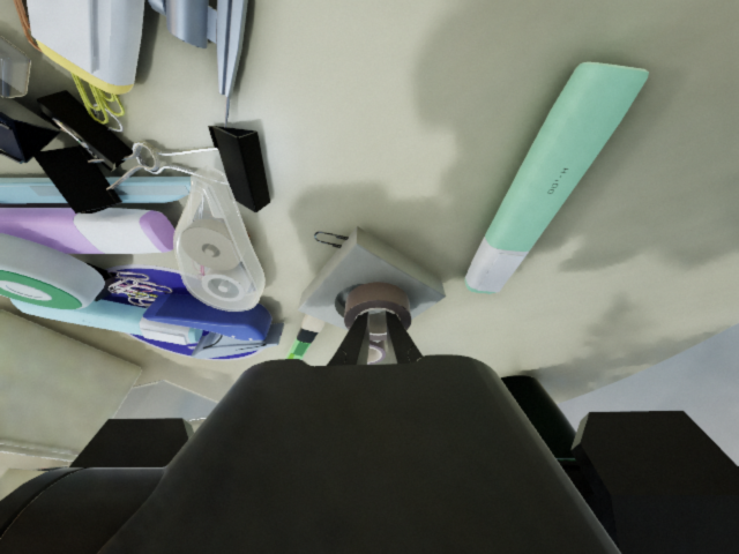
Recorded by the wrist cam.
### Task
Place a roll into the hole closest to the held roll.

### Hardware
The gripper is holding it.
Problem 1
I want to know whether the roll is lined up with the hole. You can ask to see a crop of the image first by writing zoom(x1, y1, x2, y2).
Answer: zoom(310, 210, 450, 350)
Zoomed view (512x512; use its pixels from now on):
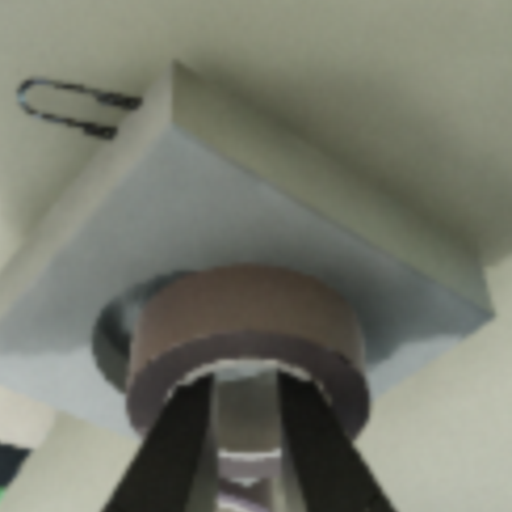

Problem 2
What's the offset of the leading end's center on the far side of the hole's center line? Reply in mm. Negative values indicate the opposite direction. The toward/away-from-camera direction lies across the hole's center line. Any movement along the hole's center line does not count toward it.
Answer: -3.5

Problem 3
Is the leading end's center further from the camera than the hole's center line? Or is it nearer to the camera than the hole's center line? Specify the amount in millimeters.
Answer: Nearer, 3.5 mm

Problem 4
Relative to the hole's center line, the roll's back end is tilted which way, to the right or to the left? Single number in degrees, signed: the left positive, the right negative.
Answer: 1

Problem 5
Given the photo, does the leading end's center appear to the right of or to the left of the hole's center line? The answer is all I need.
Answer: Right

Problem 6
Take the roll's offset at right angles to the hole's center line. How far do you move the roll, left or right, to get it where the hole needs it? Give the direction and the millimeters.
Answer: 7.3 mm left

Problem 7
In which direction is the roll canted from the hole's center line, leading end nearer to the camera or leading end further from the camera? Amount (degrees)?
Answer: Further, 1 degree

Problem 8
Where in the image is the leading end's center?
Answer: [247, 344]

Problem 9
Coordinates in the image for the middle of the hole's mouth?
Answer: [206, 351]

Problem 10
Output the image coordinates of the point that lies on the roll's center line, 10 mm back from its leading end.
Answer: [247, 389]

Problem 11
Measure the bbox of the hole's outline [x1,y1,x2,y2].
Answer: [91, 270, 321, 418]

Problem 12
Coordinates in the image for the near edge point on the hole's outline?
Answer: [204, 270]

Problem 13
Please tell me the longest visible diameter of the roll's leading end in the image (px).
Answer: 229 px

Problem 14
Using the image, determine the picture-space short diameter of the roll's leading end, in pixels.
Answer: 151 px

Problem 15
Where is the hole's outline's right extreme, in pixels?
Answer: [322, 350]

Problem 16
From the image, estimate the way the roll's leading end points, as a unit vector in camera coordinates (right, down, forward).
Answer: [0.02, -0.69, 0.73]

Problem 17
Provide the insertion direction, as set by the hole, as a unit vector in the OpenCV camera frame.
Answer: [0.00, -0.70, 0.72]

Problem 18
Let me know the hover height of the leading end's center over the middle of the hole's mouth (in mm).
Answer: 1.3 mm

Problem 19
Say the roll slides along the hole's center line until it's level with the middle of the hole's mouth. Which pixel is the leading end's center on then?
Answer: [247, 338]
